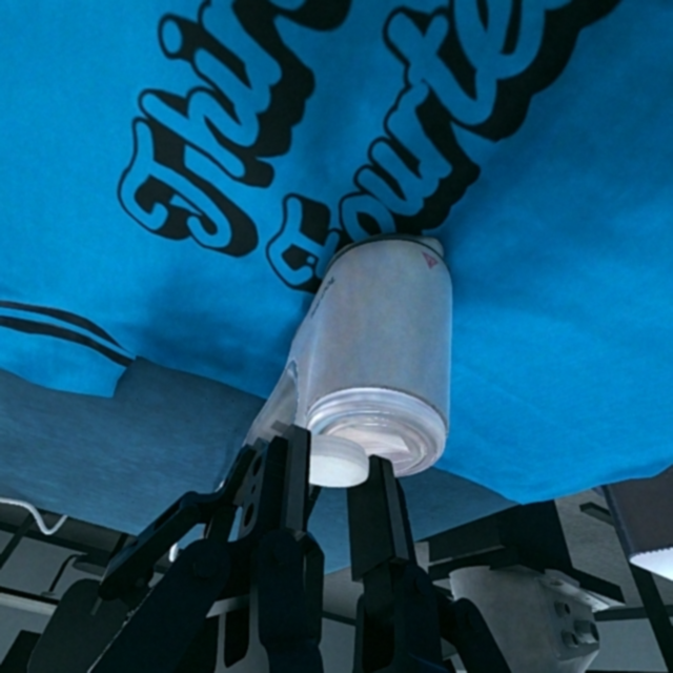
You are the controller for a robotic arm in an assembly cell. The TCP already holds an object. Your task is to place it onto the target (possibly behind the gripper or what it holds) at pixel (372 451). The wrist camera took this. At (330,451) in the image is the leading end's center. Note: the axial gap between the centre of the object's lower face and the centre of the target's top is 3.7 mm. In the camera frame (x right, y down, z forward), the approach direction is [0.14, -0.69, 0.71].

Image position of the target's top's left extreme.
(322,444)
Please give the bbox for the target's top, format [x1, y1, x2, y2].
[322, 423, 423, 474]
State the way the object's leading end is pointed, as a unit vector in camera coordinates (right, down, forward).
[0.10, -0.75, 0.65]
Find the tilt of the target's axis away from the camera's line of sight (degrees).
61°
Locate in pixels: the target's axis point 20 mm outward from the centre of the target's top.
(368,503)
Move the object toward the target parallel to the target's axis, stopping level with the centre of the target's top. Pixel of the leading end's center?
(331,442)
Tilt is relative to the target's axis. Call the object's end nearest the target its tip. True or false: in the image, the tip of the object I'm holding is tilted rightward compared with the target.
False
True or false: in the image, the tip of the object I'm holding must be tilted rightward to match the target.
True
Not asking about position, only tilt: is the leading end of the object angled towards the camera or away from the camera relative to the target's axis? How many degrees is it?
Towards, 4°
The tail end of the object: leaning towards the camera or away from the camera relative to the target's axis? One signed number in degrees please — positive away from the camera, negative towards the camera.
+4
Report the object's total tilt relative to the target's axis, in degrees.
5°
